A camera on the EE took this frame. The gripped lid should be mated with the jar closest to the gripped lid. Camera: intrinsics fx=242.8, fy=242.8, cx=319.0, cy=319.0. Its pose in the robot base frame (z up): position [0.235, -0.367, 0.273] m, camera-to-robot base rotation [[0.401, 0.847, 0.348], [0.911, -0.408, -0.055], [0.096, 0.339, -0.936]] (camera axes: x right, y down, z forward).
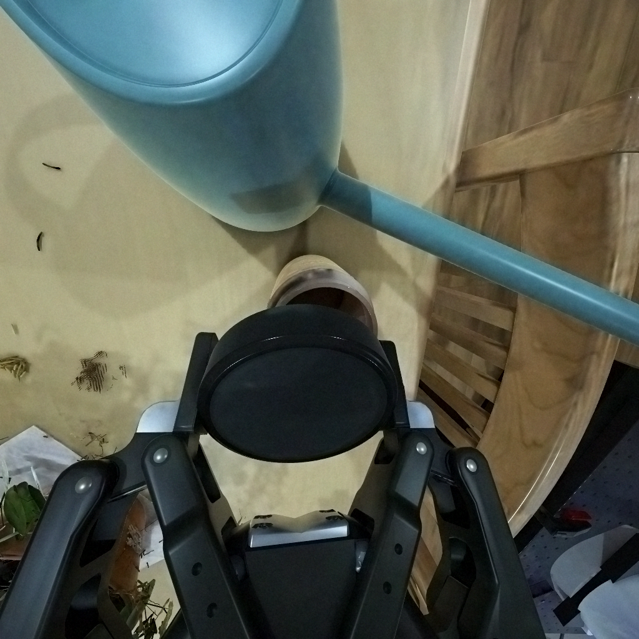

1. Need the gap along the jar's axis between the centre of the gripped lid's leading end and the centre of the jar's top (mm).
42.8 mm

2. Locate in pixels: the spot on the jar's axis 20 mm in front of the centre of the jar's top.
(328, 352)

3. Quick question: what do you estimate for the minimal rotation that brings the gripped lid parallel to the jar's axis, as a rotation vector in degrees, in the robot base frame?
[-5, -13, 0]

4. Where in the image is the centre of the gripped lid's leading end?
(300, 378)

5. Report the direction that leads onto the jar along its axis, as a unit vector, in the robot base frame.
[0.00, 0.00, -1.00]

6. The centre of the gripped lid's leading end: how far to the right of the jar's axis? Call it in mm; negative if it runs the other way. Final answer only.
-15.4

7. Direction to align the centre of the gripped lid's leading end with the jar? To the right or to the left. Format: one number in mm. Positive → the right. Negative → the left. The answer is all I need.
15.4

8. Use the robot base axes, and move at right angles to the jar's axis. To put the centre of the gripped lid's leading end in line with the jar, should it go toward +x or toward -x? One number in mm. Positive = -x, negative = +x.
-6.2

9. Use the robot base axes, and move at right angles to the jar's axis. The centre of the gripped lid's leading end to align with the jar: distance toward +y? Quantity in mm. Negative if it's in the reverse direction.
14.2

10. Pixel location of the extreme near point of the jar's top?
(316, 282)

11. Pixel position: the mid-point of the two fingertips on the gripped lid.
(300, 328)

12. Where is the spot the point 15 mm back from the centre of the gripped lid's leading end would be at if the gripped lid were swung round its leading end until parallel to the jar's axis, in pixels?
(300, 401)

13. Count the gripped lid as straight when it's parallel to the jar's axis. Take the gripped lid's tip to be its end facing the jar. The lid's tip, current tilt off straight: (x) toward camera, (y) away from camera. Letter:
x

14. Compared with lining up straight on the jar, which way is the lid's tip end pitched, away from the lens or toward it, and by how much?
Toward the lens, 13.6°

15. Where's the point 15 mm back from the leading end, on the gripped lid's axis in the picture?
(301, 408)

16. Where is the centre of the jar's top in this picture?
(324, 336)

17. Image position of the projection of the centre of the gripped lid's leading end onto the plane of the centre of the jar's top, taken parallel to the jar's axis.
(298, 337)
